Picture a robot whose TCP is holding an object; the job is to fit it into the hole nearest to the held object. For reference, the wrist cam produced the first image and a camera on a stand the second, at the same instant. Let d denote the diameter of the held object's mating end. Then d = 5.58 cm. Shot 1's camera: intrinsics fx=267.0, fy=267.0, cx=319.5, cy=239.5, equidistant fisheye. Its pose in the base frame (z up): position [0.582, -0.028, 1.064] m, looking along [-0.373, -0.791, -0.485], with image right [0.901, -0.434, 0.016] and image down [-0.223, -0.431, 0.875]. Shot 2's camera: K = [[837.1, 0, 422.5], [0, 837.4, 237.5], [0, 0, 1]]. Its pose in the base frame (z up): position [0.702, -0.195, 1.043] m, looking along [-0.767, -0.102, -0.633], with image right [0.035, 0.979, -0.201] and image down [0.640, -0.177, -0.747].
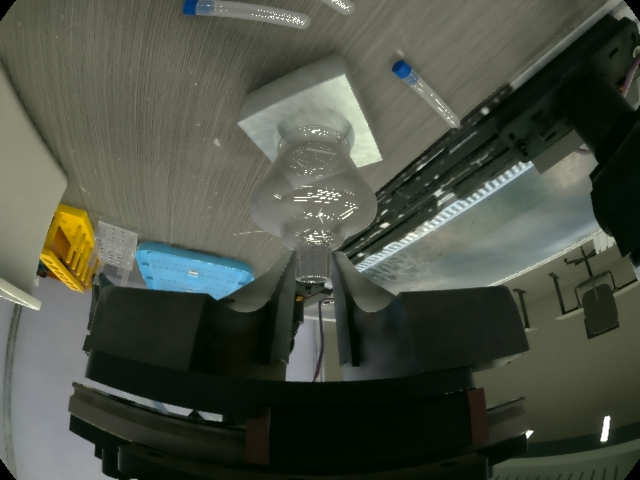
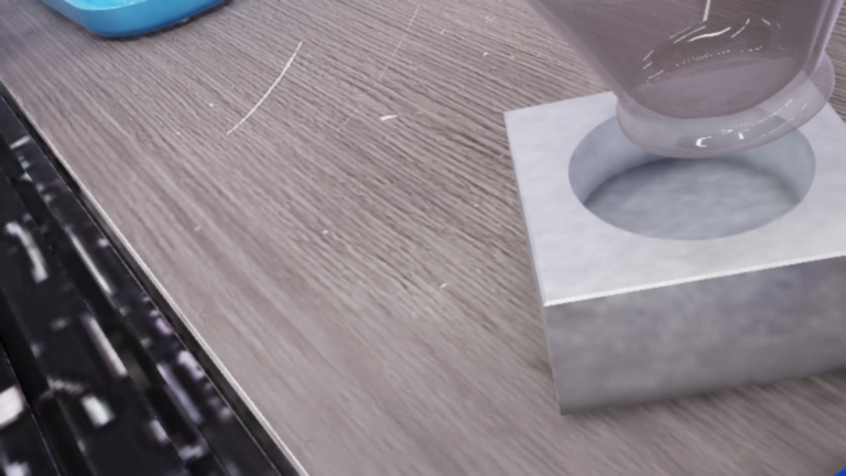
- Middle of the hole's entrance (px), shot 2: [687, 162]
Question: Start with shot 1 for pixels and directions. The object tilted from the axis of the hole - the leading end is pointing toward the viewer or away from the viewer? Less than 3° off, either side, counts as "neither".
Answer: Toward
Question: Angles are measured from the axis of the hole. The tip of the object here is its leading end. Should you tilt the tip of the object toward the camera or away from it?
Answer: away
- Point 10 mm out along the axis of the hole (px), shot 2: [686, 130]
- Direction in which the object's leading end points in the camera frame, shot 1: [0.00, -0.95, 0.32]
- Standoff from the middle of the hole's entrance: 19.0 mm
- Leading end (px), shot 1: [313, 148]
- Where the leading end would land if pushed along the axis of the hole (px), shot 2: [719, 164]
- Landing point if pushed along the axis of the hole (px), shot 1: [313, 131]
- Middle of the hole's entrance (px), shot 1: [314, 140]
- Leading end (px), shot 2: [721, 101]
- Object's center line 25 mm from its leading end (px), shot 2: [704, 8]
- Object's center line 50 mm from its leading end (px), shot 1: [312, 213]
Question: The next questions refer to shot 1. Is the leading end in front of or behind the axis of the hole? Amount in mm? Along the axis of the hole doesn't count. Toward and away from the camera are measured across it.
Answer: In front, 8.2 mm
